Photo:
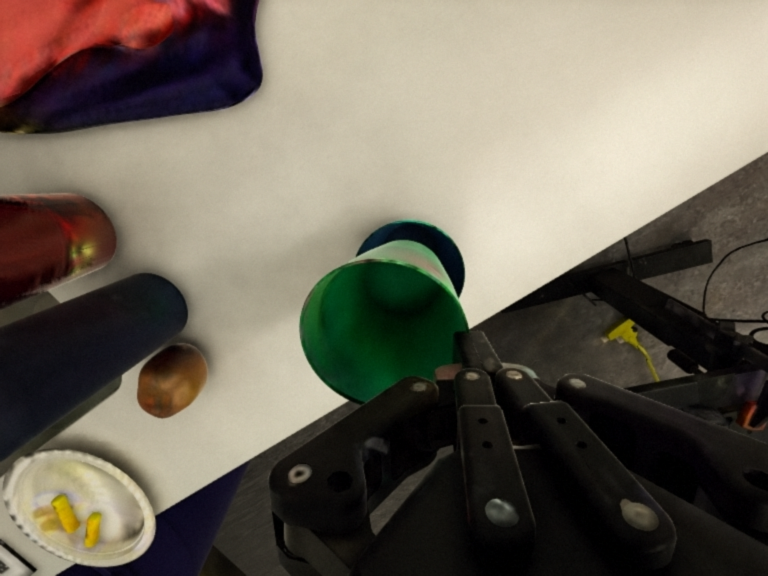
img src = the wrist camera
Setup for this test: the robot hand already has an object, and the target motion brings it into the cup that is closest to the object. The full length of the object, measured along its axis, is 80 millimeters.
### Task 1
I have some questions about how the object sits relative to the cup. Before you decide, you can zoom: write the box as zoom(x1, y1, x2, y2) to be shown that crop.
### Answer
zoom(280, 100, 540, 360)
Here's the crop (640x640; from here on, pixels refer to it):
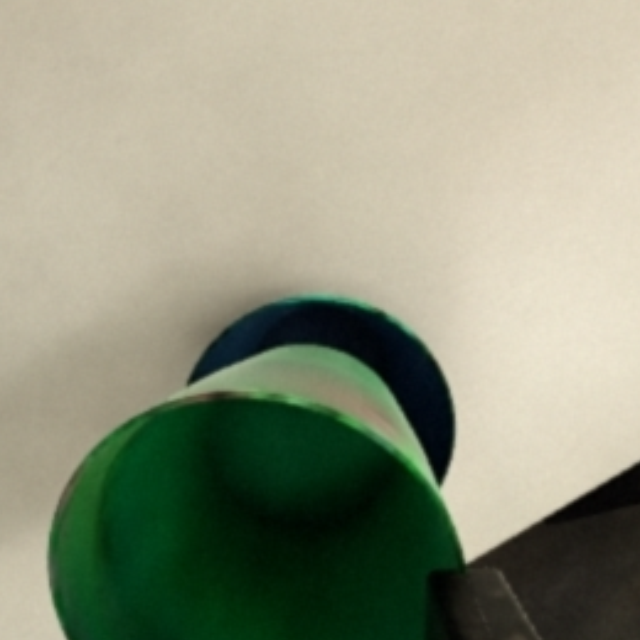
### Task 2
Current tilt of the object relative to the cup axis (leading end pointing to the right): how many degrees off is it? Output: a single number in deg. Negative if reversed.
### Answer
5
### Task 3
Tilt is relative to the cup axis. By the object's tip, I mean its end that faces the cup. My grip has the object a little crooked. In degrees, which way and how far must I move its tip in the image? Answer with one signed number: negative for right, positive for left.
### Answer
5°
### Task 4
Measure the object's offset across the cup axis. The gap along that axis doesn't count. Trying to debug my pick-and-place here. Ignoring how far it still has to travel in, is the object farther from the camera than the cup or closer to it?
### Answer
Closer
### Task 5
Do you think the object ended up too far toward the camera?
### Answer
Yes
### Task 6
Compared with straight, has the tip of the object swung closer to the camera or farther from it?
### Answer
closer
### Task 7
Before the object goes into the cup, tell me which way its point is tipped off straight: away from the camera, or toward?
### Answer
Toward
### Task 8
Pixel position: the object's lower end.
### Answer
(305, 440)
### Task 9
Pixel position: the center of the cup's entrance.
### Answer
(315, 435)
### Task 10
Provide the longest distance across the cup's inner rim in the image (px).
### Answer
269 px
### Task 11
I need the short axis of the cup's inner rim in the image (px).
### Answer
256 px
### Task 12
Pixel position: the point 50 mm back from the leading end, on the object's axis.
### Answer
(278, 524)
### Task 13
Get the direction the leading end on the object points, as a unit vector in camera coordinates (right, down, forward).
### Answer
[0.16, -0.38, 0.91]
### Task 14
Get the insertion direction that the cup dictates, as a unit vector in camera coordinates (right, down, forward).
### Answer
[0.07, -0.32, 0.95]
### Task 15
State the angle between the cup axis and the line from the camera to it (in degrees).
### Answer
17°
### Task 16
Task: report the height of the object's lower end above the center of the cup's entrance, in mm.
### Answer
21 mm
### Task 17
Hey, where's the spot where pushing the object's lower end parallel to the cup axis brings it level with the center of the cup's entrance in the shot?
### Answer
(306, 418)
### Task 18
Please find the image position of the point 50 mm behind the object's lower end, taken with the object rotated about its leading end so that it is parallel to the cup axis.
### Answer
(300, 509)
